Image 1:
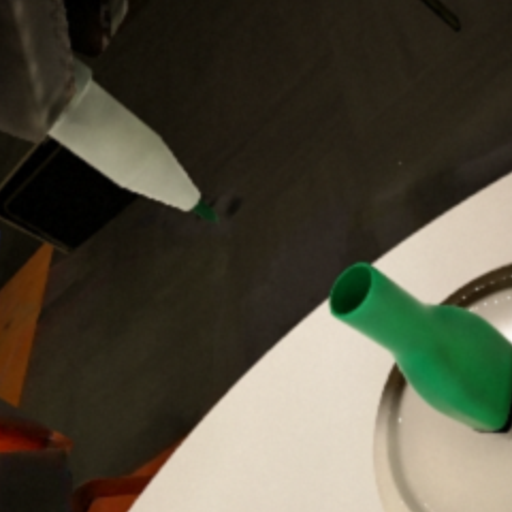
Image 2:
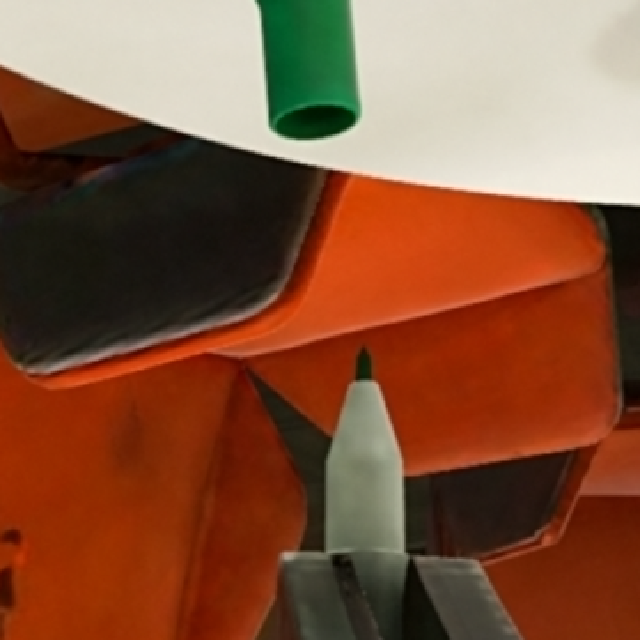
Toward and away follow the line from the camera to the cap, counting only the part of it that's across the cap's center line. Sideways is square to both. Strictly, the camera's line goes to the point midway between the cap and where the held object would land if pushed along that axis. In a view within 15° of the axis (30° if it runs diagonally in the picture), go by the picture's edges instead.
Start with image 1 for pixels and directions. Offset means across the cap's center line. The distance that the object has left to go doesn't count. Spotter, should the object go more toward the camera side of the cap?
No
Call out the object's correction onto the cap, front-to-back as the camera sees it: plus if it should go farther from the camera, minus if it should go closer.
+2.0 mm
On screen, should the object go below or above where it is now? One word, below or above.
above
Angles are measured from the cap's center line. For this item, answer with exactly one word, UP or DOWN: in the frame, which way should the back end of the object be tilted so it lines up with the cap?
DOWN
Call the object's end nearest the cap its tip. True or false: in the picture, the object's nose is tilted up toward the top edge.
False
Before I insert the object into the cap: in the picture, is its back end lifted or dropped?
Lifted
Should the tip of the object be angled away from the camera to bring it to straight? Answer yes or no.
yes
